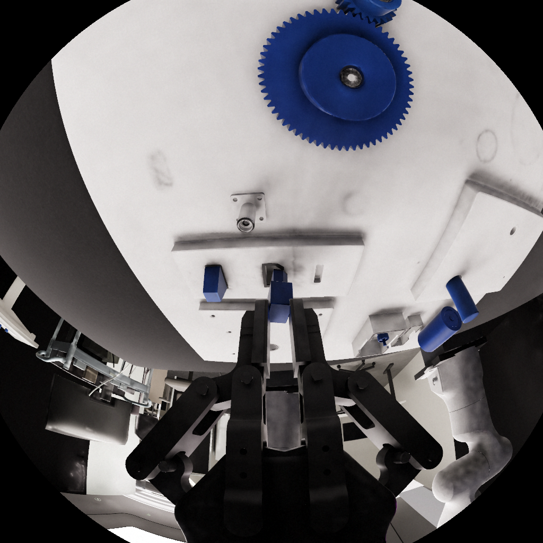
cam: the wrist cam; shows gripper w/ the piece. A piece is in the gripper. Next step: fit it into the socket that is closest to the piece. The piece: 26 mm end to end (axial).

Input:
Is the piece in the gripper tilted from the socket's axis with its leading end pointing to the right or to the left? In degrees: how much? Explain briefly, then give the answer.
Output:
Leading end at [278, 278]
20 mm back along its center line: [278, 305]
If it were straight, that would be at [279, 305]
The difference has a component of 0.3 px to the left
At about 1.77 px/mm, that's 0.3 / 1.77 = 0.2 mm
Its tail end leans asin(0.2 / 20) = 1° that way, so its leading end points to the right
=> 1° right
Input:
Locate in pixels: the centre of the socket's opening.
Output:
[273, 275]
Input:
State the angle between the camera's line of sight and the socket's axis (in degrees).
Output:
48
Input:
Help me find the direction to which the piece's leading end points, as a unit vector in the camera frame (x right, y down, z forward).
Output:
[0.02, -0.74, 0.67]
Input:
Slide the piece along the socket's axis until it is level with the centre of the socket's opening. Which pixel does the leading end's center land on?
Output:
[278, 276]
